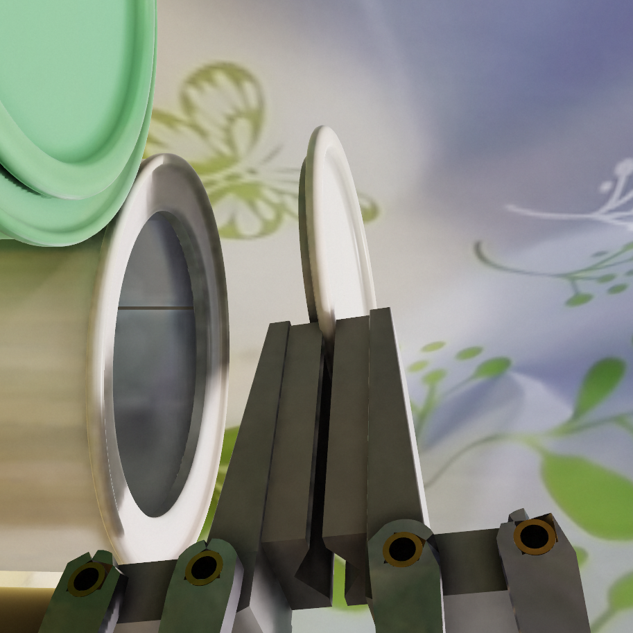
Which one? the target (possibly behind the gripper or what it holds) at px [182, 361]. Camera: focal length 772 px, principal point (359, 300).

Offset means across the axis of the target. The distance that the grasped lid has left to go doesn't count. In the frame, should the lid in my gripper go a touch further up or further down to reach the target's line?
down

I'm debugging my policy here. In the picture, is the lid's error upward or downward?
Upward

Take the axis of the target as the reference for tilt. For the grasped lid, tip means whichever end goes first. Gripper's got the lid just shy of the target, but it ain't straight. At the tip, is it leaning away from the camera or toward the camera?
Away

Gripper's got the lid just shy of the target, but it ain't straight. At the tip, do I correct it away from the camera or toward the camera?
Toward

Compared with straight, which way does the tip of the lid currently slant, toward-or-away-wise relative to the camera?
Away from the camera

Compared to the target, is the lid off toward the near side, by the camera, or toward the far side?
Toward the far side, 17.5 mm.

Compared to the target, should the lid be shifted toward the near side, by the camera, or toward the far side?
Toward the near side, 17.5 mm.

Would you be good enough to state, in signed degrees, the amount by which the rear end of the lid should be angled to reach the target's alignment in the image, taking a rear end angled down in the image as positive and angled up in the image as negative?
+8°

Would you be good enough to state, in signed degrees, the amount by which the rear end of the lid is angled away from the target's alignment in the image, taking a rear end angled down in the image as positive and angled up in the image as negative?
-8°
